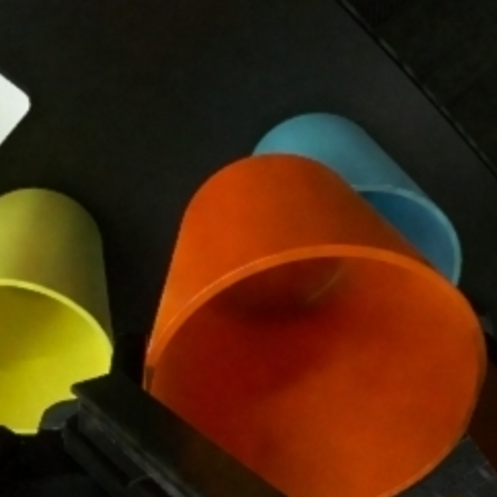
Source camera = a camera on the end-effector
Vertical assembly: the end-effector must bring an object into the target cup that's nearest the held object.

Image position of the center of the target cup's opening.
(355, 283)
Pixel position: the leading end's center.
(272, 238)
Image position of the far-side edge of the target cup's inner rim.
(374, 355)
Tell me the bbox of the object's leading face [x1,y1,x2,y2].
[180, 151, 361, 315]
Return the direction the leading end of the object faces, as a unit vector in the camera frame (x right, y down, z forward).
[-0.09, -0.48, 0.87]
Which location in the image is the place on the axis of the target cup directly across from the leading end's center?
(358, 292)
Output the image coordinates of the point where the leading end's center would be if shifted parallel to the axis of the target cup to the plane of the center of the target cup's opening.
(270, 229)
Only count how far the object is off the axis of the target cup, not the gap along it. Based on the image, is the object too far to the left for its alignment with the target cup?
Yes
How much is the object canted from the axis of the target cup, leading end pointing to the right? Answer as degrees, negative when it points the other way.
-2
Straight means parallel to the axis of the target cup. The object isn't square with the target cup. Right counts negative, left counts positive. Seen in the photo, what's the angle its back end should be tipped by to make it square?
2°
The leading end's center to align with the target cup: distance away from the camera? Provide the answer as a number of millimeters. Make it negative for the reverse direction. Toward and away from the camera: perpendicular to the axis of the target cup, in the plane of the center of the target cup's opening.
31.7
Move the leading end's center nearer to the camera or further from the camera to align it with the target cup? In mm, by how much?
Further, 31.7 mm
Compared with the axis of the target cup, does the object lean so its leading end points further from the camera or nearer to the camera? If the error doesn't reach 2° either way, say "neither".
Further
